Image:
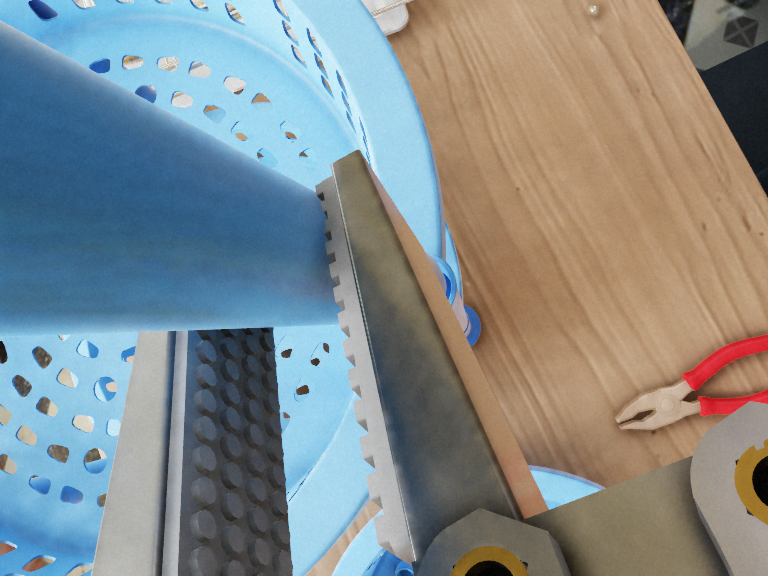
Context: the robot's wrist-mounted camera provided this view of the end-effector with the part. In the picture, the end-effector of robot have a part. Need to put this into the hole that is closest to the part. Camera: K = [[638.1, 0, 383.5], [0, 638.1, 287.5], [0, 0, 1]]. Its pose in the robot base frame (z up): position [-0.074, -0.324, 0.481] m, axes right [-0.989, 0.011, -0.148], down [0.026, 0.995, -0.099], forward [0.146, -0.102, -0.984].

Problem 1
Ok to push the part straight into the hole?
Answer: Not yet. Tilt the part's tail end 6° right and 3° up in the image, pivoting on its lower end. Then push it straight in.

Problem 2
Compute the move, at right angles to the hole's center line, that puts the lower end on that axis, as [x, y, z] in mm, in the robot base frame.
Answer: [0.1, -0.4, 0.0]

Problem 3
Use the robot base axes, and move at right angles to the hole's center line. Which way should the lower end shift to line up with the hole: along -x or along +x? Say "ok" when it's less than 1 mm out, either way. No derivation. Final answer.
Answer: ok

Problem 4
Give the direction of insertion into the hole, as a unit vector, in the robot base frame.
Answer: [0.00, 0.00, -1.00]
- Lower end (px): (419, 287)
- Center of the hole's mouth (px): (420, 287)
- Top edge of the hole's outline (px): (420, 256)
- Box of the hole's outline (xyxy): [389, 256, 451, 318]
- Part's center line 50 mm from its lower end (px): (377, 277)
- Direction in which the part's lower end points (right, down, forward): [0.25, 0.05, 0.97]
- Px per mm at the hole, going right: 3.2
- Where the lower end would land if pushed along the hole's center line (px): (420, 288)
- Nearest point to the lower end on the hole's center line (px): (419, 286)
